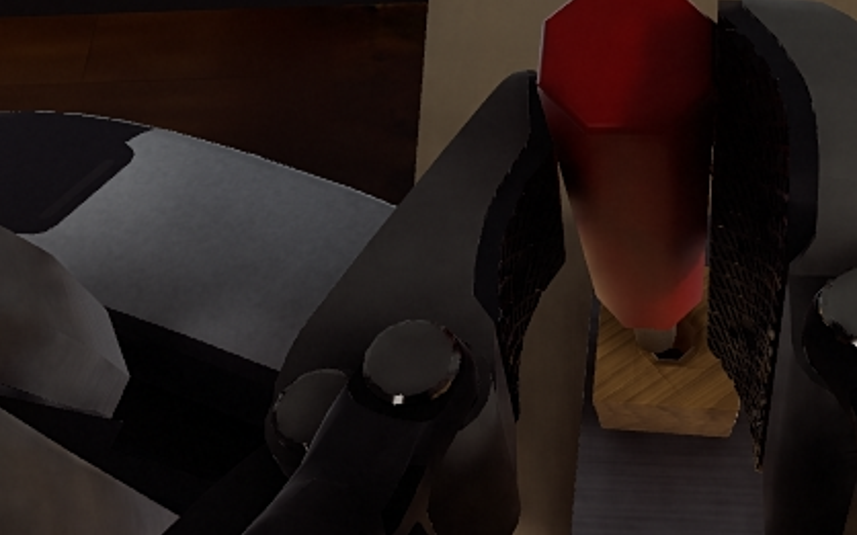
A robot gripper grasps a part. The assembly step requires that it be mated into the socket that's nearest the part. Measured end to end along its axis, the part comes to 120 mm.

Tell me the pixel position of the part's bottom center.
x=655, y=333
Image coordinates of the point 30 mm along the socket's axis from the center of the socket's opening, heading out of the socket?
x=670, y=292
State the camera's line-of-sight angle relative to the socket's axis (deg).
14
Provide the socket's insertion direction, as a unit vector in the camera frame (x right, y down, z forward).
[0.04, 0.43, 0.90]
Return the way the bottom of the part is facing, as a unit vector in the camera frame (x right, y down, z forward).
[0.05, 0.42, 0.91]
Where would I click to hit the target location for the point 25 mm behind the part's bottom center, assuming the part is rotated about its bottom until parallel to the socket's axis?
x=654, y=300
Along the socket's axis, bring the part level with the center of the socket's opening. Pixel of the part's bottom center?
x=655, y=335
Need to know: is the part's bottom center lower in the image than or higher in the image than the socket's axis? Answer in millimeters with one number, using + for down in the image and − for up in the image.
0
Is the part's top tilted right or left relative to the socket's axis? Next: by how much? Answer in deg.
1 degree left
